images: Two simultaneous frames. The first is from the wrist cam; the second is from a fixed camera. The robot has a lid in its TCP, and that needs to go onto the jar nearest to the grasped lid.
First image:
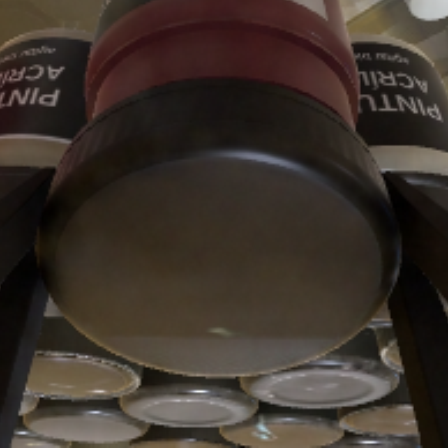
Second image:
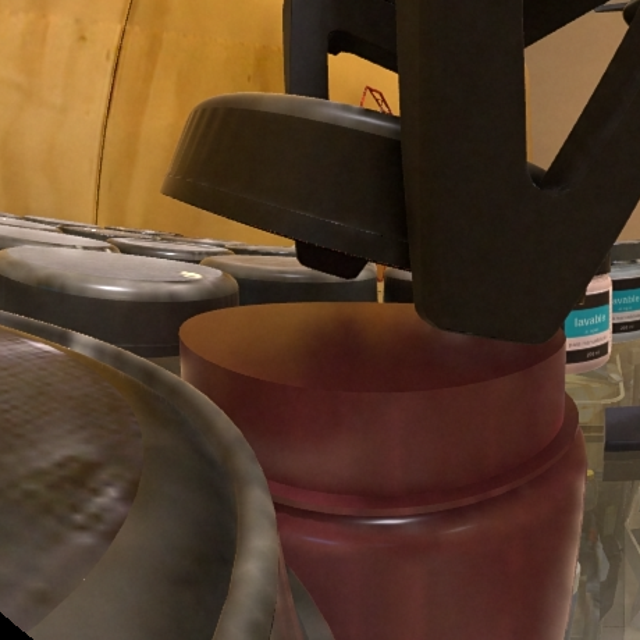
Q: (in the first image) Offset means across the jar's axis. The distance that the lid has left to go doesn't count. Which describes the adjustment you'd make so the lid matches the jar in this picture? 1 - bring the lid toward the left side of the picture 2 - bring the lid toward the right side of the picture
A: 2

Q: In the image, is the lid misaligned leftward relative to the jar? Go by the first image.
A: Yes

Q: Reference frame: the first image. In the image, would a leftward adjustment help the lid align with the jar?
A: No

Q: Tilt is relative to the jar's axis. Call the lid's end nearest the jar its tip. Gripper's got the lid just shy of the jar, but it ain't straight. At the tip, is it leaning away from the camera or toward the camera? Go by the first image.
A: Away

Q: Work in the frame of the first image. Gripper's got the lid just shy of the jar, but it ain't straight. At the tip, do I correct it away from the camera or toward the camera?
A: Toward
